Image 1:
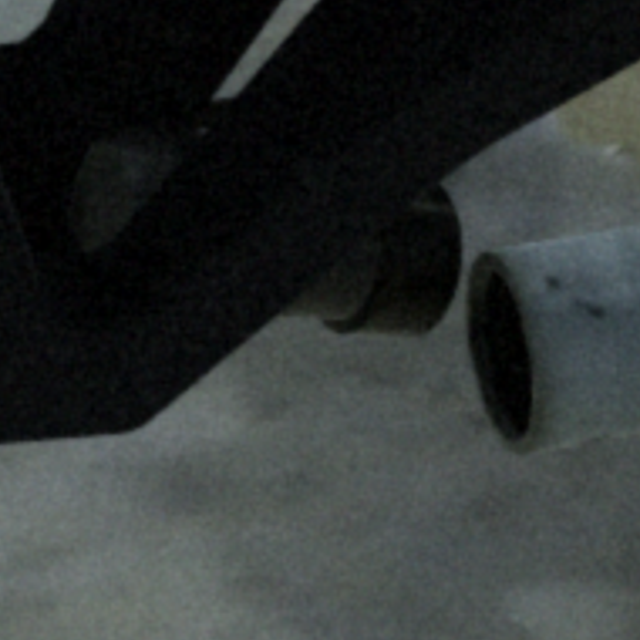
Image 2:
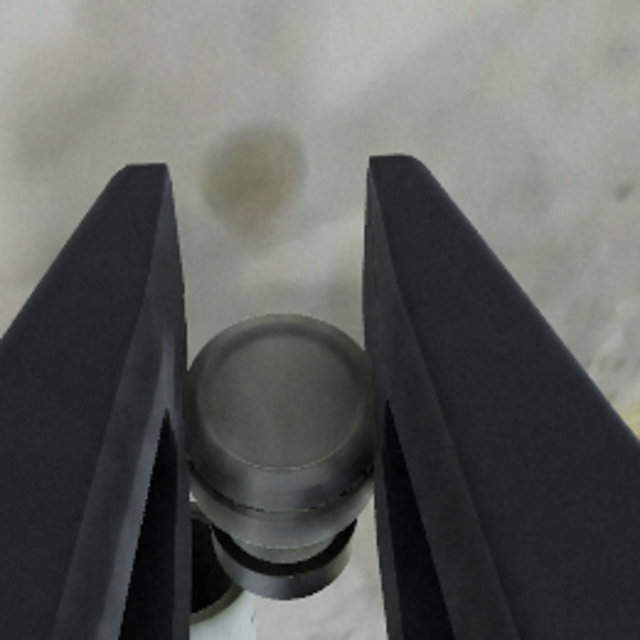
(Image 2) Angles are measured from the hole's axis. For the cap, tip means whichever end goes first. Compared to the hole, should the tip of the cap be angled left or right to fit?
Left.
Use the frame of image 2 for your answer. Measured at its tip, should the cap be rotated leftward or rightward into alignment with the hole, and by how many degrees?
Leftward, 2°
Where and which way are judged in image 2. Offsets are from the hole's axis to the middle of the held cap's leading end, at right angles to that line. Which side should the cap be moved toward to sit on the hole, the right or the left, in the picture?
left
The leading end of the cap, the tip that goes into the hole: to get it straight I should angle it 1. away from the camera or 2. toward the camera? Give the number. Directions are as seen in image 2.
2
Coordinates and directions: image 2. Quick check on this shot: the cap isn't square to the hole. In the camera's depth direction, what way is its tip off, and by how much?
Away from the camera, 22°
